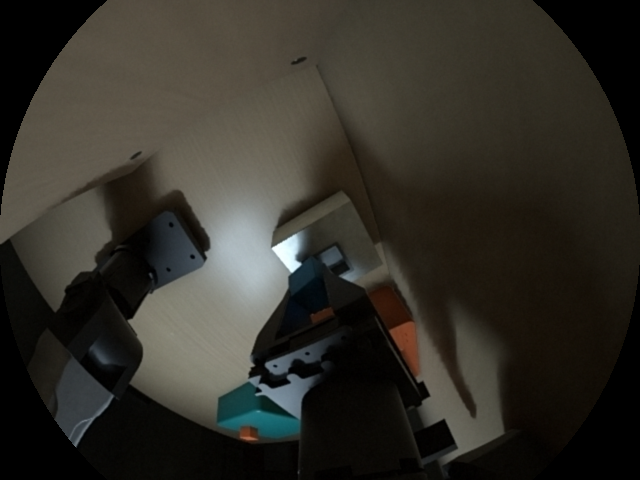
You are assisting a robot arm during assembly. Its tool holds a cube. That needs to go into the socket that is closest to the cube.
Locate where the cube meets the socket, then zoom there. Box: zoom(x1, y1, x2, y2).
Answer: zoom(240, 220, 370, 350)
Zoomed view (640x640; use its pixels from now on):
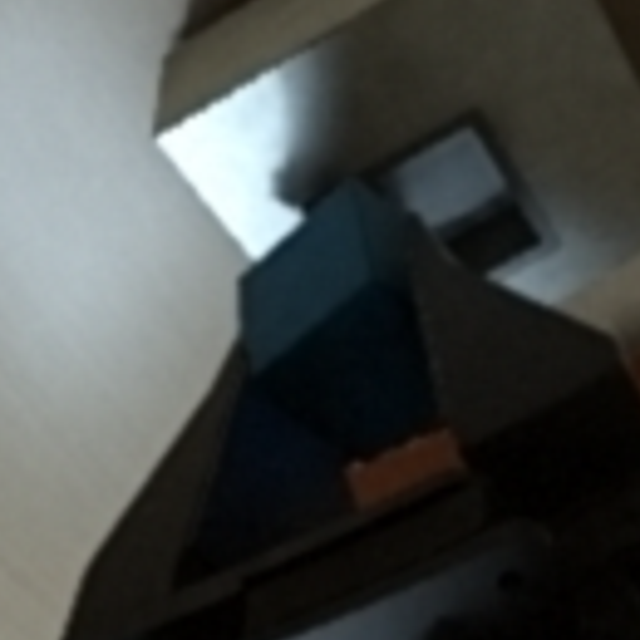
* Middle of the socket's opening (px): (435, 228)
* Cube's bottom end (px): (349, 270)
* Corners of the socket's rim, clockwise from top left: (320, 211), (470, 126), (543, 243), (404, 319)
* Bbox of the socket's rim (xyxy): [320, 126, 543, 319]
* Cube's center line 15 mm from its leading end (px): (359, 323)
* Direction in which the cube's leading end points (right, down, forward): [-0.14, -0.46, 0.87]
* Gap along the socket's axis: 14.7 mm
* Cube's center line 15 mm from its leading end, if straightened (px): (358, 322)
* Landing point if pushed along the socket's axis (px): (342, 225)

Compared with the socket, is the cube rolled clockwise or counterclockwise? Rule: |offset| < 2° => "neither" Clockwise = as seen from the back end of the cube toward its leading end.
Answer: Counterclockwise

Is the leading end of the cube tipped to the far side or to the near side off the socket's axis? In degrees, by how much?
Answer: Near side, 0.8°

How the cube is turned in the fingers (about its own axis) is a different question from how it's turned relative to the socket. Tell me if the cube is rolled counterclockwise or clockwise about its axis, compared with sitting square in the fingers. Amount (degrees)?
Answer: Counterclockwise, 13.5°

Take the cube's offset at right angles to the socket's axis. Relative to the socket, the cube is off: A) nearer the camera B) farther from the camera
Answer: A

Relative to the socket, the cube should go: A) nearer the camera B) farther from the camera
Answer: B
